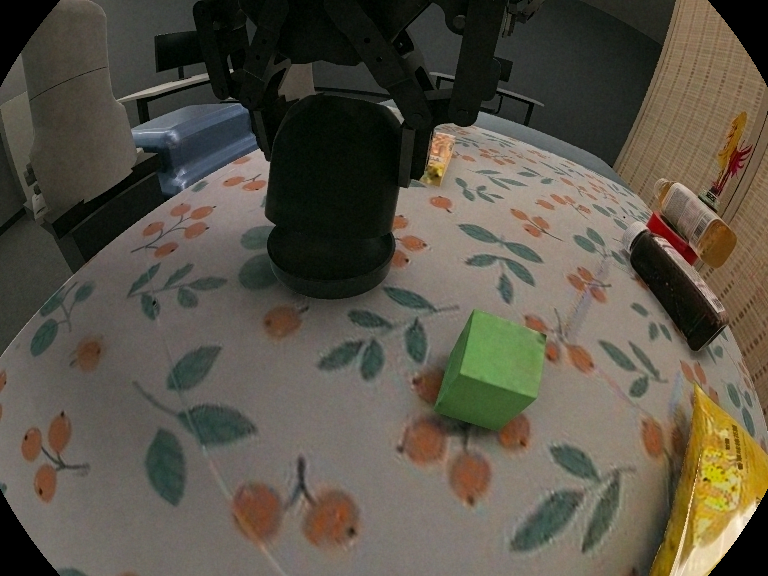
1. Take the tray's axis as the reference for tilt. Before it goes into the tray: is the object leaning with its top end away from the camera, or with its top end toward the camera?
away

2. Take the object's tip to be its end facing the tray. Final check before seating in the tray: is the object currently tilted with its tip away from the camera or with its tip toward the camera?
It is tilted with its tip 15° toward the camera.

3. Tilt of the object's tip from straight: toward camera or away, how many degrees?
Toward, 15°

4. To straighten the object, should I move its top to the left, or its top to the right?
Top to the left

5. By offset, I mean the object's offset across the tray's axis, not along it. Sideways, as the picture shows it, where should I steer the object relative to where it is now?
Further right

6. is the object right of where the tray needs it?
no

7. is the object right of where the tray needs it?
no

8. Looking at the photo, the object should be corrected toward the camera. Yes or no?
No

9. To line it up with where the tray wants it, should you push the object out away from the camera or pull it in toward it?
Push out
